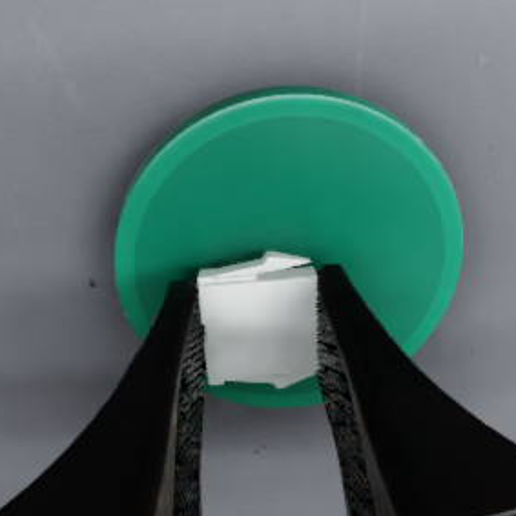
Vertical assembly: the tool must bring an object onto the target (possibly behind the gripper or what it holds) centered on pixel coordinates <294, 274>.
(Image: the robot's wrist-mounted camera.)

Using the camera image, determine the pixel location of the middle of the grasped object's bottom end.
[260, 316]

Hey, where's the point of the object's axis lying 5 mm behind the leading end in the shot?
[261, 323]

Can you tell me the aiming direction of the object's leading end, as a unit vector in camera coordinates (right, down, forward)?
[-0.02, -0.10, 0.99]

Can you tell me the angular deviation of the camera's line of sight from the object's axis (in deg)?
19°

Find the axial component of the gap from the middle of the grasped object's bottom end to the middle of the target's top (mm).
6.4 mm

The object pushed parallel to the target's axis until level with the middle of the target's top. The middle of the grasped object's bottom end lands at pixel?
[259, 302]

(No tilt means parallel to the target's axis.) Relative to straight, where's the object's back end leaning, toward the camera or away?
It's leaning toward the camera.

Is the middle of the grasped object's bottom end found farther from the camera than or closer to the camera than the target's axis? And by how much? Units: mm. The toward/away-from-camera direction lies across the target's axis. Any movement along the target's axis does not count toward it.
farther, 5.9 mm

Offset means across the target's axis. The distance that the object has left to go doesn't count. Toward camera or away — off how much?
5.9 mm away from the camera.

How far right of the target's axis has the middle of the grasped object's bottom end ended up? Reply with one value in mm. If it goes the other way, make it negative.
-9.4

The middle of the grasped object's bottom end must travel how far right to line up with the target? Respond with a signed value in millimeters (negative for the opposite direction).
9.4
